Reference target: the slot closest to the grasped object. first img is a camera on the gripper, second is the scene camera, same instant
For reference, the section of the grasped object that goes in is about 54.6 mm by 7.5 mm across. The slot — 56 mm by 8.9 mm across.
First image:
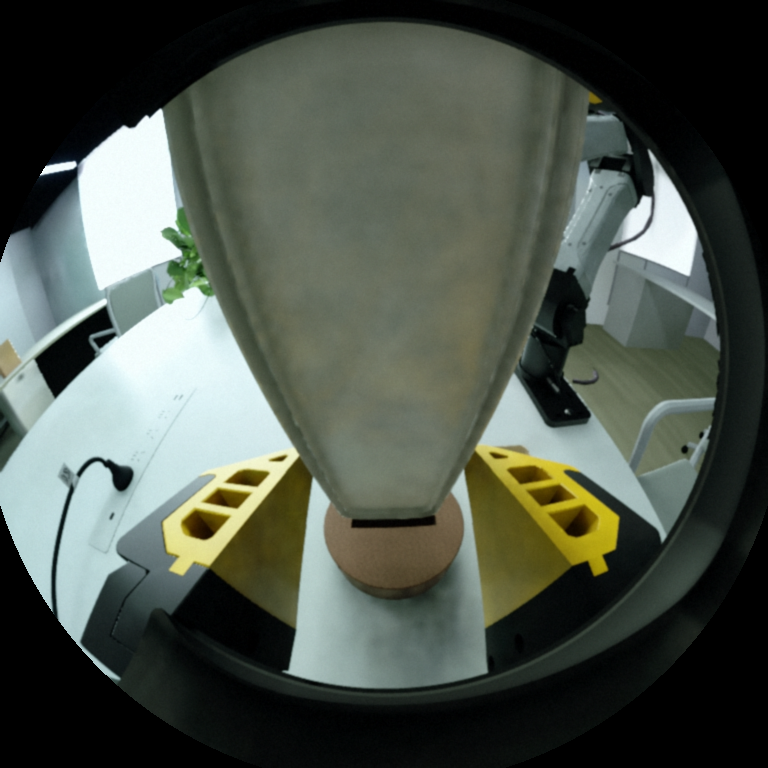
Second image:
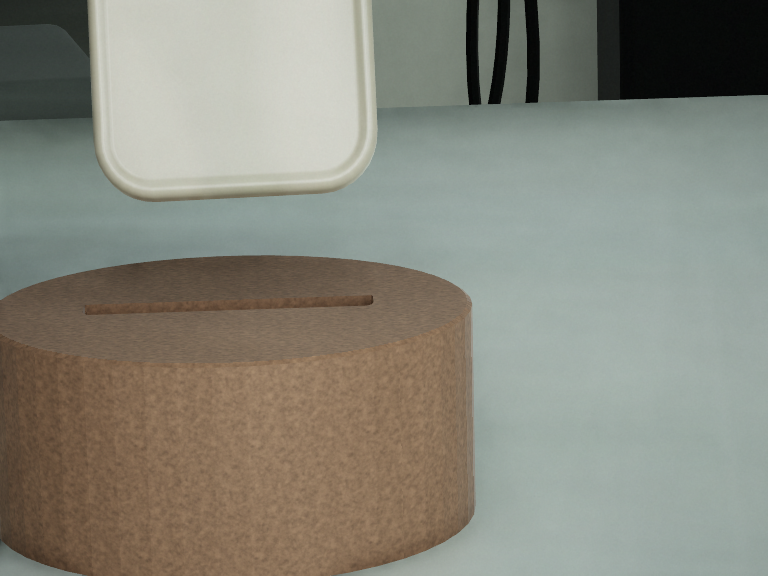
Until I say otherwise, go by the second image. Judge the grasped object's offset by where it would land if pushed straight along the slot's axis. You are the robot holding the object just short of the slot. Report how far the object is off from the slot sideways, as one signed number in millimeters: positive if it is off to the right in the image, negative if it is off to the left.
+3 mm

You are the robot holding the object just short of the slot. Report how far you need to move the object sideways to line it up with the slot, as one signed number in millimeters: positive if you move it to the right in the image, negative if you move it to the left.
-3 mm

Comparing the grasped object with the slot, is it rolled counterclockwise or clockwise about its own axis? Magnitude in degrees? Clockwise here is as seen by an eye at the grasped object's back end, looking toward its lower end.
0 degrees

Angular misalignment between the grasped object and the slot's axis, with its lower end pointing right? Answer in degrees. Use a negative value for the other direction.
1

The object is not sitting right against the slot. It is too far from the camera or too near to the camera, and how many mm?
Too far from the camera, by 4 mm.

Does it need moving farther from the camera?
No.

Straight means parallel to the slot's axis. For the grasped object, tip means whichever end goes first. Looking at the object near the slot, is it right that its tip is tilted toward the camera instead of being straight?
Yes

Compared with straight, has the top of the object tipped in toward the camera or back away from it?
It has tipped 14 degrees back away from the camera.

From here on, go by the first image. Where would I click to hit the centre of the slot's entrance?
(393, 521)

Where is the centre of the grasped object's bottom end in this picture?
(389, 513)

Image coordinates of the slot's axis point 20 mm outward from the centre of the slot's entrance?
(393, 507)

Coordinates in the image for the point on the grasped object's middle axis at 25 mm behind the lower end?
(389, 502)

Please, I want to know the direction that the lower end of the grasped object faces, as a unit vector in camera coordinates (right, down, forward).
[0.02, 0.64, 0.76]

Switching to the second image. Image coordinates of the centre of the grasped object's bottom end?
(237, 197)

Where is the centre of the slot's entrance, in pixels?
(228, 305)

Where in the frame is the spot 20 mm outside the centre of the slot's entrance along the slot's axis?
(224, 203)

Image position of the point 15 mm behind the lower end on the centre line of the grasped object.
(234, 119)

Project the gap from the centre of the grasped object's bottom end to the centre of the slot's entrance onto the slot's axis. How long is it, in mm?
20 mm

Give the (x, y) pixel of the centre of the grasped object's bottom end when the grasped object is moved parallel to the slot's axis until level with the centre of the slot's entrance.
(241, 300)

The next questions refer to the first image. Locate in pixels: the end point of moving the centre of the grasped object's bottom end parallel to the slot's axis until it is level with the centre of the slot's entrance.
(390, 527)

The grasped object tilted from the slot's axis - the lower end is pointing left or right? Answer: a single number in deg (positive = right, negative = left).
-1

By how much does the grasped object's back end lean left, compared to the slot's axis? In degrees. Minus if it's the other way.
-1

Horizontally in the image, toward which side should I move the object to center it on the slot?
The right.
